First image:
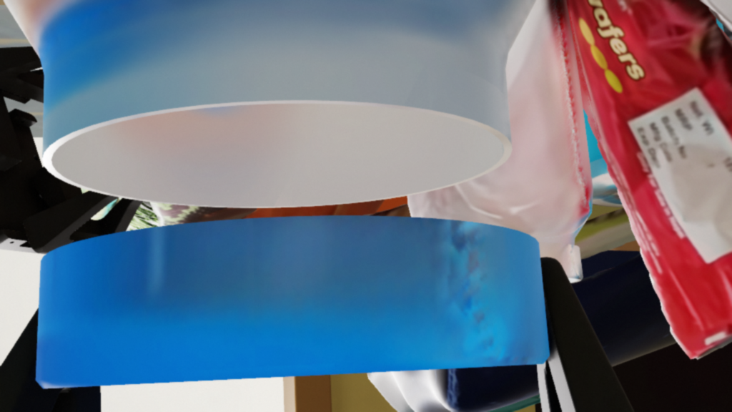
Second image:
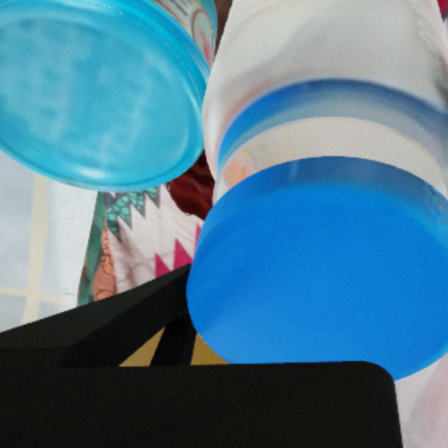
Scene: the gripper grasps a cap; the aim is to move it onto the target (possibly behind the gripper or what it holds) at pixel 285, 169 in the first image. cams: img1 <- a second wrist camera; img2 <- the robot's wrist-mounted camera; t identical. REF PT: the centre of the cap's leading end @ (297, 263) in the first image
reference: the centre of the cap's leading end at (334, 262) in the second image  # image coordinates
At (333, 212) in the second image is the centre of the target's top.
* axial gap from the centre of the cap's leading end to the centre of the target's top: 14.8 mm
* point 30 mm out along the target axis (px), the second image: (331, 292)
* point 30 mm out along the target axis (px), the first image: (291, 359)
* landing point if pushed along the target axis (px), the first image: (294, 176)
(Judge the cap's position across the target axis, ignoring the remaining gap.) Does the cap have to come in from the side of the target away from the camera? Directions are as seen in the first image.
Yes
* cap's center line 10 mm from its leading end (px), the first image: (299, 325)
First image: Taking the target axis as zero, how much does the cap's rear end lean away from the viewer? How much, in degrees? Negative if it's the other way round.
-2.5
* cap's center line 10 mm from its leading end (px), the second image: (334, 288)
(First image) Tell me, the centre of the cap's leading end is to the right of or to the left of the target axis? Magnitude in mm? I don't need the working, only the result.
right, 1.5 mm
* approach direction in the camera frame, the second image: [-0.03, -0.65, 0.76]
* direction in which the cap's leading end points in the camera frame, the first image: [-0.05, -0.98, 0.21]
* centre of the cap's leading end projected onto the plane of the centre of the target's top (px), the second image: (334, 225)
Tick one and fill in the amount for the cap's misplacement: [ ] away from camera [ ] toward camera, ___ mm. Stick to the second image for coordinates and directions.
Away from camera, 5.6 mm
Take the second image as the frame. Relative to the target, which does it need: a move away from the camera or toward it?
toward
